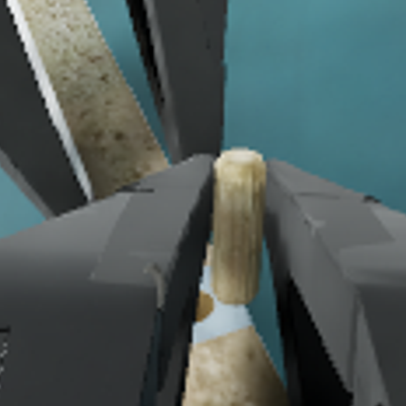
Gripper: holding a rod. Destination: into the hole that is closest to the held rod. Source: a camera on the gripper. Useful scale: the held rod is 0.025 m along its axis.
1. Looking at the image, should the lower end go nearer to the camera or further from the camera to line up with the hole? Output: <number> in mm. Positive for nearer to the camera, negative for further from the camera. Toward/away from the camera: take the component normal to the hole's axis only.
-4.2
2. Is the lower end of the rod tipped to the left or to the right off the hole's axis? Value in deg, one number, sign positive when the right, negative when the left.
-11
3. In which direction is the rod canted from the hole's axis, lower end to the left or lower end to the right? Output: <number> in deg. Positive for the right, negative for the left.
-11
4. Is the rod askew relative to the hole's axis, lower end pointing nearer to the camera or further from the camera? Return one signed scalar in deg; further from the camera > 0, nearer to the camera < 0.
-12
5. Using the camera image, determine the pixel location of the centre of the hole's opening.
(191, 306)
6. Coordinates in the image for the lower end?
(234, 296)
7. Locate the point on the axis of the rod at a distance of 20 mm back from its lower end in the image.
(240, 185)
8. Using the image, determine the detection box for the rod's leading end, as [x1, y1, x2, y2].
[210, 283, 258, 308]
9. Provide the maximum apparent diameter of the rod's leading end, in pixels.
49 px
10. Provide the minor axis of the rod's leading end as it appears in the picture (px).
25 px
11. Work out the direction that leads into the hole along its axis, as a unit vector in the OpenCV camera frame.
[0.17, 0.82, 0.54]
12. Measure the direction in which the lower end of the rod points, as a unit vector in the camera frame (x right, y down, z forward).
[-0.01, 0.93, 0.36]
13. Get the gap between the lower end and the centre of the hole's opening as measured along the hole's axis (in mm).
4.7 mm
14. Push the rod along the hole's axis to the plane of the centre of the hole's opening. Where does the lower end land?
(237, 316)
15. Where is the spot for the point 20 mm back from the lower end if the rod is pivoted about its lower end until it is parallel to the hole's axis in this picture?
(219, 202)
